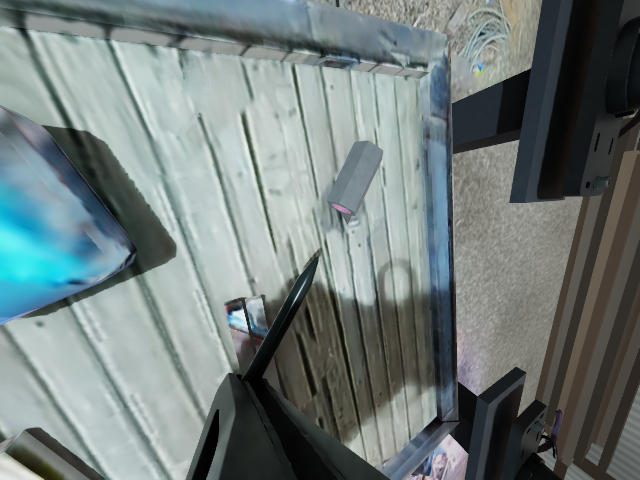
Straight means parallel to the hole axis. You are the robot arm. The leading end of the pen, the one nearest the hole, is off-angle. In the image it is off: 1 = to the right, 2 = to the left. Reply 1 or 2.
1
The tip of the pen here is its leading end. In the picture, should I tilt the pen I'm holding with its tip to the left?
Yes
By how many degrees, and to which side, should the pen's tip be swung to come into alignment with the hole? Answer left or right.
3 degrees, left
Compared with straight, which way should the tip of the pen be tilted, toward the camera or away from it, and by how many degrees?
Toward the camera, 5°
